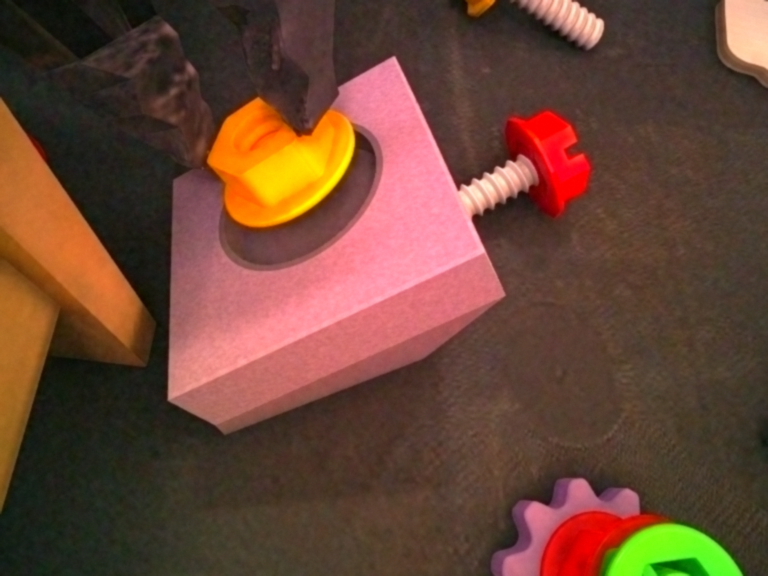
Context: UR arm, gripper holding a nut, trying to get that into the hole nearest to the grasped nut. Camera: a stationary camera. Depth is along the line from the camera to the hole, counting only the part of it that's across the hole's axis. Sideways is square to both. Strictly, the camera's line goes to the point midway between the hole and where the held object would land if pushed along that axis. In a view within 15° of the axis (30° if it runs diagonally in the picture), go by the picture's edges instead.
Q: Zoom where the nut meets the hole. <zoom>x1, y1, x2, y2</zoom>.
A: <zoom>160, 0, 460, 300</zoom>
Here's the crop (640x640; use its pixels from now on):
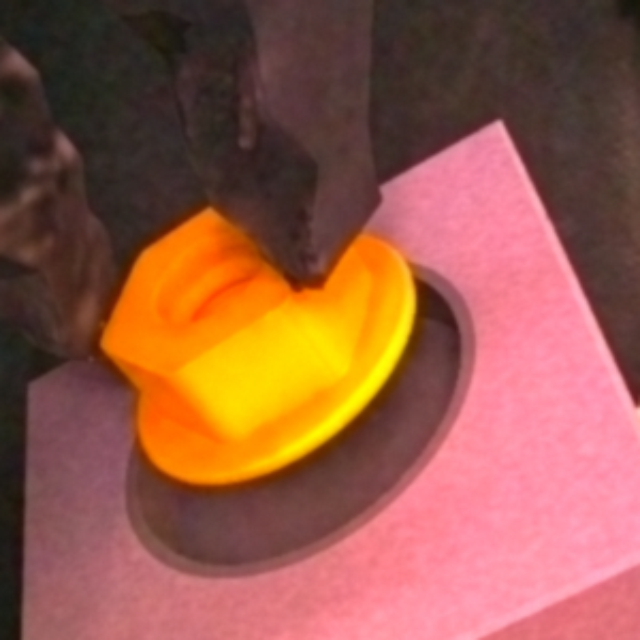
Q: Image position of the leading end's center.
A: x=277, y=360
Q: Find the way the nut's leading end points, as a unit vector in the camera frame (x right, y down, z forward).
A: [0.42, 0.52, 0.74]
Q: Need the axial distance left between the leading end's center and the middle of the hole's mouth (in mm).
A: 3.2
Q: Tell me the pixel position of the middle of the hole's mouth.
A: x=292, y=407
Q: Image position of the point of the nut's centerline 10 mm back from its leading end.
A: x=224, y=294
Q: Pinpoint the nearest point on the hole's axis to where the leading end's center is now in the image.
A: x=276, y=388
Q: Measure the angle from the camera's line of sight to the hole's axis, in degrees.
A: 54
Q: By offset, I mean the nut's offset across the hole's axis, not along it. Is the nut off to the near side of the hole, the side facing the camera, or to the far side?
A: far
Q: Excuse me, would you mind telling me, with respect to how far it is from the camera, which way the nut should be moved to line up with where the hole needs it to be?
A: Nearer the camera
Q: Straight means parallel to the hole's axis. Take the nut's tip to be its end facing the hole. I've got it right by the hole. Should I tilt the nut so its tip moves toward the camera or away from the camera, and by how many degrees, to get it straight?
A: Tip away from the camera, 2°
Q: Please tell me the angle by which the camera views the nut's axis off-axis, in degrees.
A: 57
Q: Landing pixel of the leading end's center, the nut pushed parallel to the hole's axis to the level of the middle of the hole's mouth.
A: x=293, y=380
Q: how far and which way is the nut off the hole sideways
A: 2.0 mm right
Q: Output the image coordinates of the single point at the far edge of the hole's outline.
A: x=227, y=327
